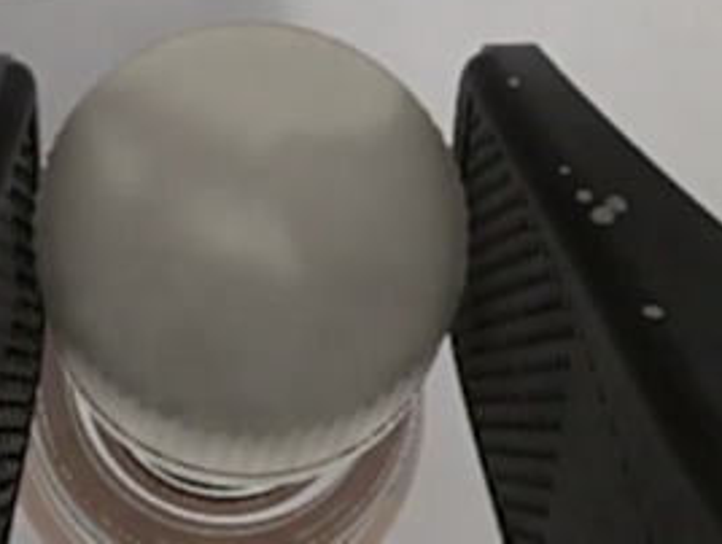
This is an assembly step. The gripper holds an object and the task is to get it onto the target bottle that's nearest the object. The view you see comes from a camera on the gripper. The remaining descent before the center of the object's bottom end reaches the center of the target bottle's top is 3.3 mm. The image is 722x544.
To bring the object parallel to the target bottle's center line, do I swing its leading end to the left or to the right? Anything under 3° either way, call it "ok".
ok
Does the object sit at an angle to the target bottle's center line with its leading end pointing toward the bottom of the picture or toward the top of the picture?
Down
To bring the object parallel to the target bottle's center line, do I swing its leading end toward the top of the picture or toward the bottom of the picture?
Up
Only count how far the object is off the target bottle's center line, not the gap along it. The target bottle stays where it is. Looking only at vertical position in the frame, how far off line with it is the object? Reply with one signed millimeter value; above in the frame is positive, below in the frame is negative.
+5.6 mm
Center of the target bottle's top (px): (228, 353)
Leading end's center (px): (245, 277)
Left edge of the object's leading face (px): (45, 278)
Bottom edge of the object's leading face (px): (249, 487)
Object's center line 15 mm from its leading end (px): (251, 212)
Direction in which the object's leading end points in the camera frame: [0.00, 0.52, 0.86]
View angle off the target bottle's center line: 4.0°
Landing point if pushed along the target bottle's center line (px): (243, 282)
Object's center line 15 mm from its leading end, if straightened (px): (253, 254)
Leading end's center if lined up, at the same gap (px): (229, 351)
